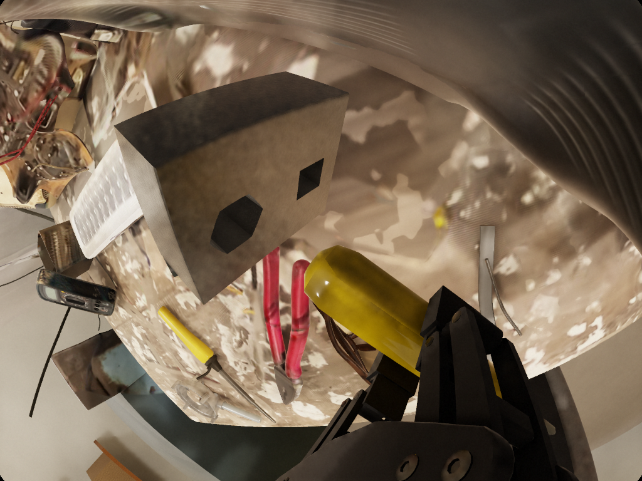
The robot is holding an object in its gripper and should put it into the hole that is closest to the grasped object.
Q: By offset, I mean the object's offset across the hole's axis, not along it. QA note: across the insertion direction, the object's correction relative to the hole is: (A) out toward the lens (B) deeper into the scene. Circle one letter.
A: A
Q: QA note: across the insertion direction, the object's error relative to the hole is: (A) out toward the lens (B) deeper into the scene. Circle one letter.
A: B
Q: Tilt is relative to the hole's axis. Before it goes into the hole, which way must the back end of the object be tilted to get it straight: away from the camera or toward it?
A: The back end must be tilted 8° toward the camera.
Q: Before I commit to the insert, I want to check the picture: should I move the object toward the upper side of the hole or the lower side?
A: Move it toward the lower side in the picture.
